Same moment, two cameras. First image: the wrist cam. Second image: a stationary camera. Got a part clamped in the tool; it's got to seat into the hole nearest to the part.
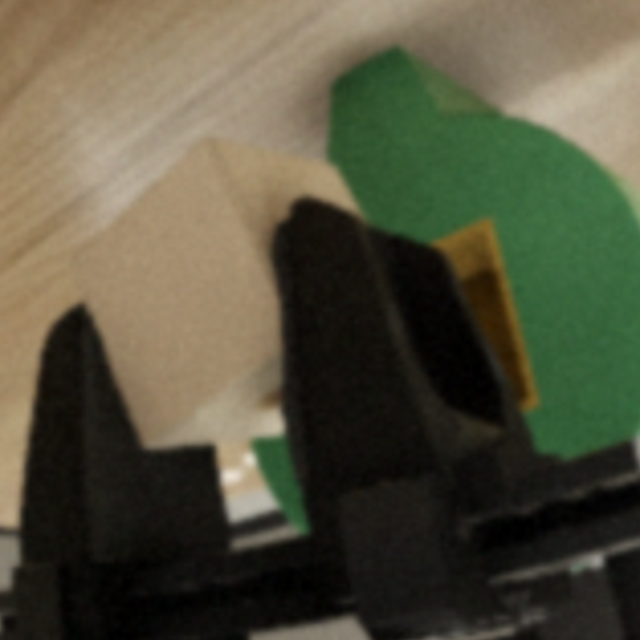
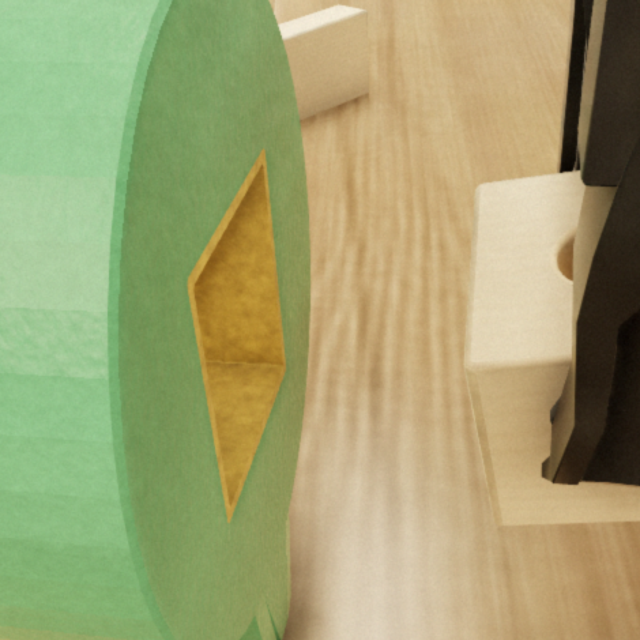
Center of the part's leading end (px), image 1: (308, 302)
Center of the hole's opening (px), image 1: (425, 344)
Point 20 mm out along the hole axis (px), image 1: (355, 327)
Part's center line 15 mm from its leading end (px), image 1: (243, 300)
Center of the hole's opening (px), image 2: (246, 334)
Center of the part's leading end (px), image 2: (483, 360)
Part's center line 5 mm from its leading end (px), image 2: (523, 356)
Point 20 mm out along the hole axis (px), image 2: (403, 342)
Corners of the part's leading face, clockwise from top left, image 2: (472, 182), (497, 353), (492, 527), (462, 369)
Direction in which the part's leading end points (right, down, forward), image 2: [-0.96, 0.04, 0.27]
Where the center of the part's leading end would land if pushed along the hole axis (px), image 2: (250, 347)
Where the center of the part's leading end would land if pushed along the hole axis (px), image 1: (417, 332)
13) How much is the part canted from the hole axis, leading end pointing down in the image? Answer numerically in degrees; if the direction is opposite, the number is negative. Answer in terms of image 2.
8
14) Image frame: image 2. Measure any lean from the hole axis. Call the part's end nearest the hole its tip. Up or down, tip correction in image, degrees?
Up 8°
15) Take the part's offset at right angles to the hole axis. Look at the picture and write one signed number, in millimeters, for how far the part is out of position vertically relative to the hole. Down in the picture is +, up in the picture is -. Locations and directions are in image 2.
+1.7 mm
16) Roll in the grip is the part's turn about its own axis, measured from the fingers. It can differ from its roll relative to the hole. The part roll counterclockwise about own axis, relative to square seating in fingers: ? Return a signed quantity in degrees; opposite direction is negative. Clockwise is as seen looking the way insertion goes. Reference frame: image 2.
14
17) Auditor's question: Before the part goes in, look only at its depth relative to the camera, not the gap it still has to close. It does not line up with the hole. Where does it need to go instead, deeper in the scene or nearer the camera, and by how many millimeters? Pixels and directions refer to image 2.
Nearer the camera, 2.2 mm
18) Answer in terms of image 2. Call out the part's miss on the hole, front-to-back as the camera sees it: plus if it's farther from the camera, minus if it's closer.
+2.2 mm
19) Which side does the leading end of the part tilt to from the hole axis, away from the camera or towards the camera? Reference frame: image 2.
Away
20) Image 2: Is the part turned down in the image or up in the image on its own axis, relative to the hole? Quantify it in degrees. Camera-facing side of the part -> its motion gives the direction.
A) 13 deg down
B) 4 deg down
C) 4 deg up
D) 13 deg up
A
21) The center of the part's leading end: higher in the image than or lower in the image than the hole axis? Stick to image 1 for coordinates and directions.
Higher
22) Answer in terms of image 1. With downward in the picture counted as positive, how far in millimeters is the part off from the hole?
-1.7 mm
